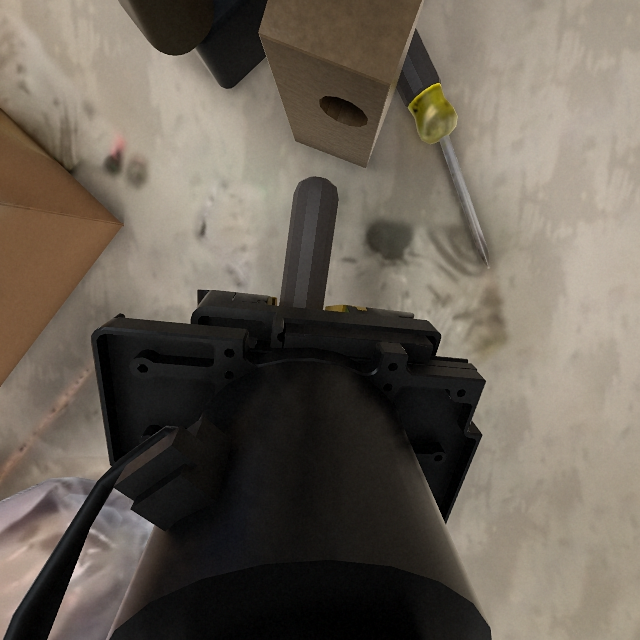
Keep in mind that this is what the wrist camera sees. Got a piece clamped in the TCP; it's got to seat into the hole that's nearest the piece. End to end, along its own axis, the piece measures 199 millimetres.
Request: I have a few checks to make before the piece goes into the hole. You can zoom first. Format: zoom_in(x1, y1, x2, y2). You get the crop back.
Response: zoom_in(160, 40, 510, 390)
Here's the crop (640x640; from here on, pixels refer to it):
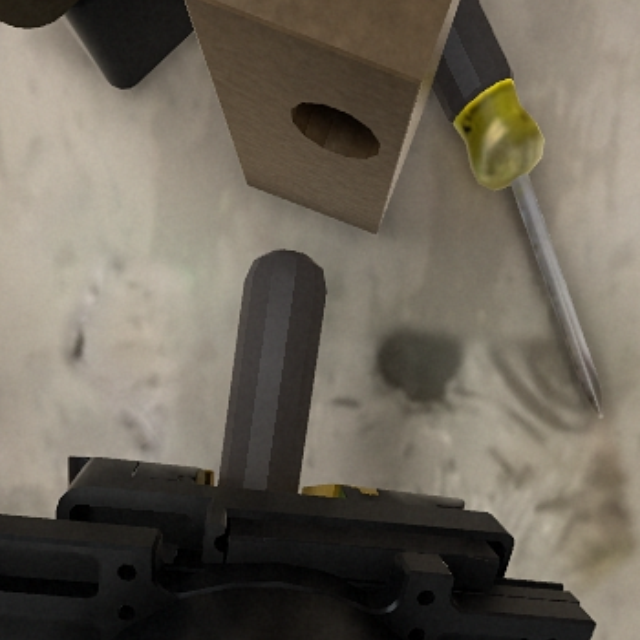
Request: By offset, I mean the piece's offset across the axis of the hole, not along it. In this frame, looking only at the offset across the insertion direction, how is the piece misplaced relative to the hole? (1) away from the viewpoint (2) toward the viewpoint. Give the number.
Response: 1
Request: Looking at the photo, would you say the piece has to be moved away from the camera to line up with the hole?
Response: No
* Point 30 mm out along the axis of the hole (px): (295, 246)
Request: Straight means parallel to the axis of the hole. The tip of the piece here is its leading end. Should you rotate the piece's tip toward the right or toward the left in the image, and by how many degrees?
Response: Toward the right, 13°
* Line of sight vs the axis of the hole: 68 degrees
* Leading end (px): (289, 256)
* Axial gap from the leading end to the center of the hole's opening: 32.0 mm
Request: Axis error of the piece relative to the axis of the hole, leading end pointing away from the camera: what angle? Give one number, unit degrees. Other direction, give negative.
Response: 6
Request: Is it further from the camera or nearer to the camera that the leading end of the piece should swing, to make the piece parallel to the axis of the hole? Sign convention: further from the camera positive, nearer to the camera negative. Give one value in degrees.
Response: -6
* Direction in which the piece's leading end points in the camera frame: [0.12, -0.99, -0.11]
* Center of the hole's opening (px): (335, 132)
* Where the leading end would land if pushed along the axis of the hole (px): (331, 138)
